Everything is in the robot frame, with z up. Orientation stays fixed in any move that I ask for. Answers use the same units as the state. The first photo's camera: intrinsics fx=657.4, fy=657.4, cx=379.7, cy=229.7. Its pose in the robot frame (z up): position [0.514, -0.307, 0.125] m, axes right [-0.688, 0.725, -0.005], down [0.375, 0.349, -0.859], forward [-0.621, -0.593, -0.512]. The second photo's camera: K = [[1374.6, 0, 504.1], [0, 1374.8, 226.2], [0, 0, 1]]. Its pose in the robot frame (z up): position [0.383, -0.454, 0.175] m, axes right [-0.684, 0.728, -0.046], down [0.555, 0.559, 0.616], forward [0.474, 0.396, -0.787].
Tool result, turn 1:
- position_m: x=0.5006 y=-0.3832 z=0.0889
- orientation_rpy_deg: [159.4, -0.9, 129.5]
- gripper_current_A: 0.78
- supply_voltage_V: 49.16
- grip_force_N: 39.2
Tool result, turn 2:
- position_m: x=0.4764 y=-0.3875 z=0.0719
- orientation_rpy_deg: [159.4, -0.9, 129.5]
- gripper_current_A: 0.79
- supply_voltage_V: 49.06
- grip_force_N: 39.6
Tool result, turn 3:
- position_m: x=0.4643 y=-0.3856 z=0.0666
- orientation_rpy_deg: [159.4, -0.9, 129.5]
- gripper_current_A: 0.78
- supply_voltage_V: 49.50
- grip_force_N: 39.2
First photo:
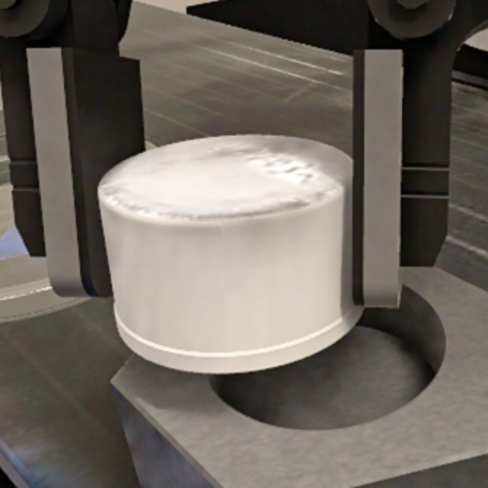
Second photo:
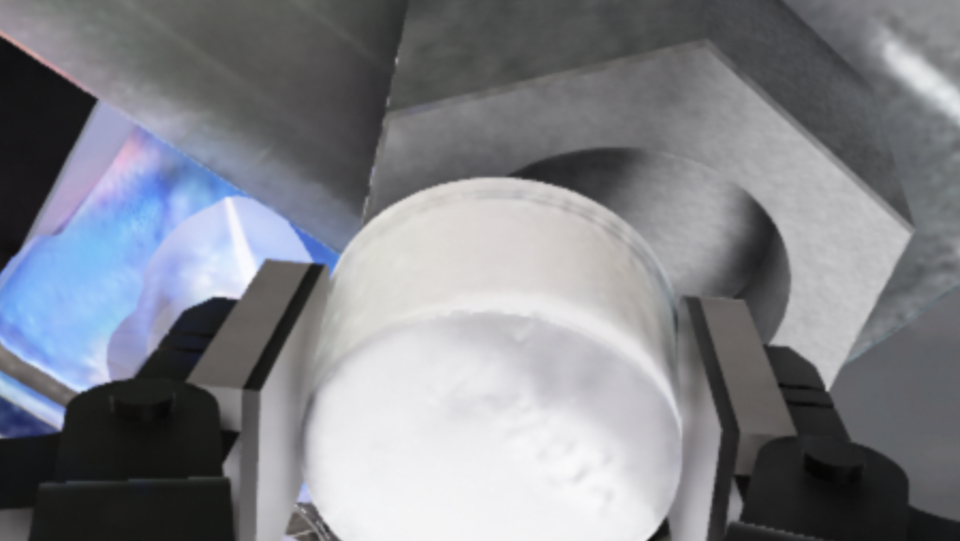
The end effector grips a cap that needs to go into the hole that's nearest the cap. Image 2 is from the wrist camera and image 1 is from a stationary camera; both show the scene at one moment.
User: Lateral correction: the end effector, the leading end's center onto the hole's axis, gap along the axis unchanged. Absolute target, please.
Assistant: x=0.4556 y=-0.3758 z=0.0666
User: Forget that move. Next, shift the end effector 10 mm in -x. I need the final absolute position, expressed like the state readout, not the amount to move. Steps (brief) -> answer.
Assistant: Now at x=0.4643 y=-0.3856 z=0.0666
Move by x=-0.0100 y=0.0000 z=0.0000
x: 0.4643 - 0.0100 = 0.4543
y: -0.3856 + 0.0000 = -0.3856
z: 0.0666 + 0.0000 = 0.0666
Answer: x=0.4543 y=-0.3856 z=0.0666
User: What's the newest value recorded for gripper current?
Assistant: 0.78 A
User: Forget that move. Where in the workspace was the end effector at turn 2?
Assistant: x=0.4764 y=-0.3875 z=0.0719
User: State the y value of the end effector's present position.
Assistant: -0.3856 m
